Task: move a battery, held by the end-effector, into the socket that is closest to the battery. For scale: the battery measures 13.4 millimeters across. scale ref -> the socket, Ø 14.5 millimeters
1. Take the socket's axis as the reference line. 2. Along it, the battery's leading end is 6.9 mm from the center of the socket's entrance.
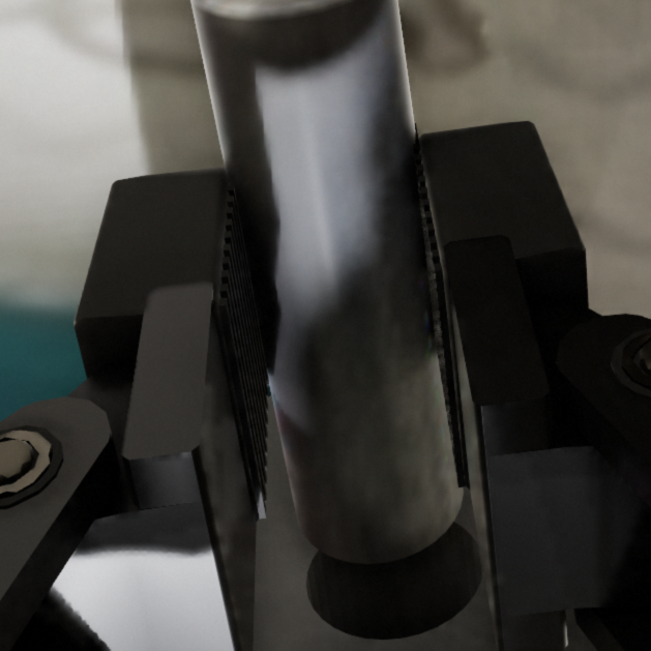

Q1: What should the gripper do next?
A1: Swing the battery's rear end 6° further from the camera, pivoting on its leading end. Then push it straight in.
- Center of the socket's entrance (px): (394, 570)
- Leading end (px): (380, 500)
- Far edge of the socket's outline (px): (386, 512)
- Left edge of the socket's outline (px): (306, 586)
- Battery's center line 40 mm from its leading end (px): (304, 57)
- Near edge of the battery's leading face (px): (389, 567)
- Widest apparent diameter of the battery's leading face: 169 px
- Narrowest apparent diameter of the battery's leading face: 126 px
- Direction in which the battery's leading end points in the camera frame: [0.12, 0.91, 0.41]
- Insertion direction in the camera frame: [0.11, 0.95, 0.30]
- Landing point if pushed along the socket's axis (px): (390, 571)
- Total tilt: 7°
